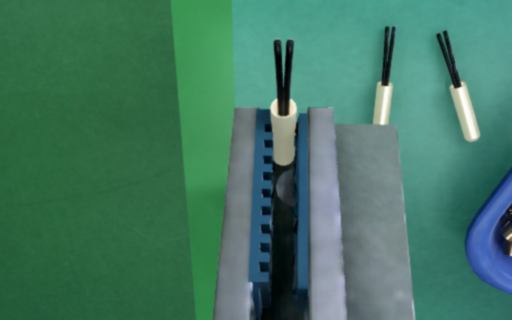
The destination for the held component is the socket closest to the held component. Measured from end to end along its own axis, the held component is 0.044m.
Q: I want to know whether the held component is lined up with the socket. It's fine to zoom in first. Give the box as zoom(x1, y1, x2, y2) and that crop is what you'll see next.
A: zoom(210, 110, 360, 260)
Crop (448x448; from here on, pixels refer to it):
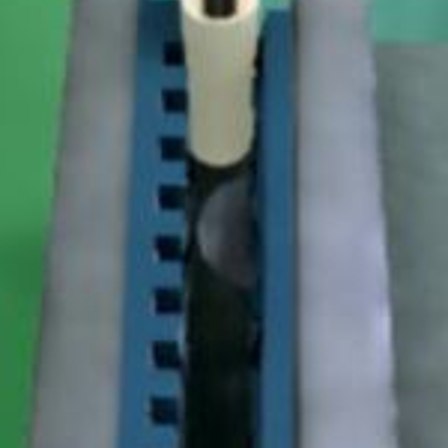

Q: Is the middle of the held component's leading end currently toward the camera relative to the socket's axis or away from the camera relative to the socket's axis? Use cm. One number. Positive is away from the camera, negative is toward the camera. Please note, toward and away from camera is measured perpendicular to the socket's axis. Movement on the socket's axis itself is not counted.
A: 0.2

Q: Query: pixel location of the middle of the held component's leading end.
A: (219, 143)

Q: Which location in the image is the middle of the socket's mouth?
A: (257, 231)

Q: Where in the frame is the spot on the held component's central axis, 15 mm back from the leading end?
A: (219, 49)

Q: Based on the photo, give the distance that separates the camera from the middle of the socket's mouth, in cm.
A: 15.0 cm

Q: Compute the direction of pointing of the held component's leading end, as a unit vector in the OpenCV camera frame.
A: [0.04, 0.49, 0.87]

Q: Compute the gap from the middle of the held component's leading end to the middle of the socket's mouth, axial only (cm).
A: 1.3 cm

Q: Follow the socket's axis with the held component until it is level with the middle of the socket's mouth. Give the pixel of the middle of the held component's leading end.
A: (217, 209)

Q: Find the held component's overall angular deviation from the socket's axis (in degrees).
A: 1°
